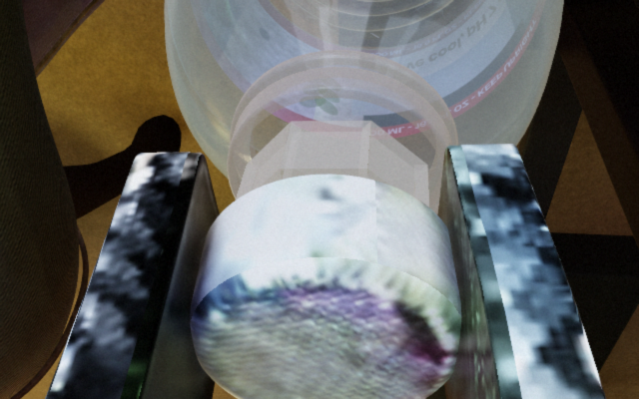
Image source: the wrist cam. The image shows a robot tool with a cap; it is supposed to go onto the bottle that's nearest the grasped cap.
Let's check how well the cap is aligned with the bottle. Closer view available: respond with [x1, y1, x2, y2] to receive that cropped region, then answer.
[200, 49, 550, 399]
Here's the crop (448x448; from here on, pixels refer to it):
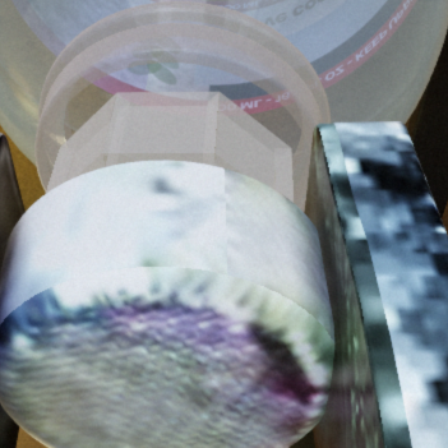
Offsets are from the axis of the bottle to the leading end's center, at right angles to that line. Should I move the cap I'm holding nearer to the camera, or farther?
I should move it nearer.
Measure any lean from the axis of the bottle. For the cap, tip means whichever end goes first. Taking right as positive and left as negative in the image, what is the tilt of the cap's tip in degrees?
-4°
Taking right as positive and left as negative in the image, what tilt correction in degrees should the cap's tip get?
4°
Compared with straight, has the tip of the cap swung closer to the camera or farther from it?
farther
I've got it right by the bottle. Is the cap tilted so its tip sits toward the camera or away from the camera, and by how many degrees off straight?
Tip away from the camera, 2°
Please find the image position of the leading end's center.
(165, 282)
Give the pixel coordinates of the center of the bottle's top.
(168, 246)
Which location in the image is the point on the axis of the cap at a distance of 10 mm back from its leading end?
(162, 386)
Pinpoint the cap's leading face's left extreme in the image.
(3, 270)
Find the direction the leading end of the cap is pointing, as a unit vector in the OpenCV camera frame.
[0.03, -0.67, 0.74]
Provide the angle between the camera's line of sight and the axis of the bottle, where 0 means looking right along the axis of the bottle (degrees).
48
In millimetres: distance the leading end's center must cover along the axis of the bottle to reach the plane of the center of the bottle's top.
1.7 mm
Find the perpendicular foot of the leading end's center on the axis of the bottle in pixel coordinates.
(166, 261)
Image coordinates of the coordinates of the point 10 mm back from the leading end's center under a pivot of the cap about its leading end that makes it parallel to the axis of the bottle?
(152, 387)
